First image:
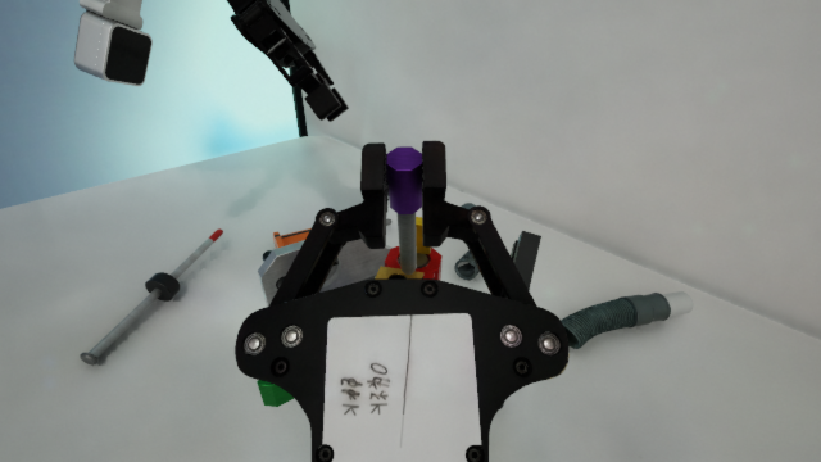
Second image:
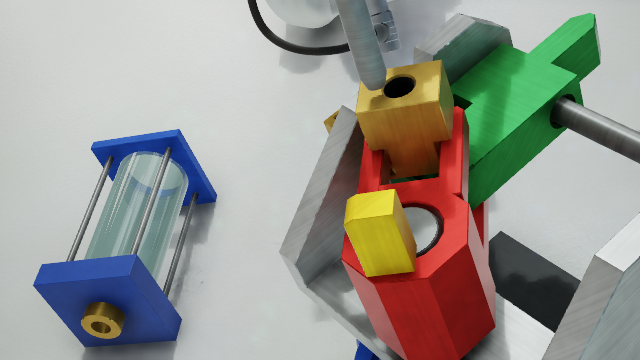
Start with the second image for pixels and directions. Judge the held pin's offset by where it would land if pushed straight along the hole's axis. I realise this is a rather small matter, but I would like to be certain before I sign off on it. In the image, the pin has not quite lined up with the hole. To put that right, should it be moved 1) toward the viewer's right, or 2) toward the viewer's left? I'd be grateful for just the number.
1

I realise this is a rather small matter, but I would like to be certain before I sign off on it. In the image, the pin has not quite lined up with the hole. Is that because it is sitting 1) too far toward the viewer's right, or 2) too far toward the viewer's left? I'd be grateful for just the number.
2

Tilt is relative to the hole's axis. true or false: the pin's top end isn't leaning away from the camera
false

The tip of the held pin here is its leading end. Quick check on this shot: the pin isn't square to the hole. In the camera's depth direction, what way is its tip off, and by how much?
Toward the camera, 20°

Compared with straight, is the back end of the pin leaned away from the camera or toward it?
Away from the camera

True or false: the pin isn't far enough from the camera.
True

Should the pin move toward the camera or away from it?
away
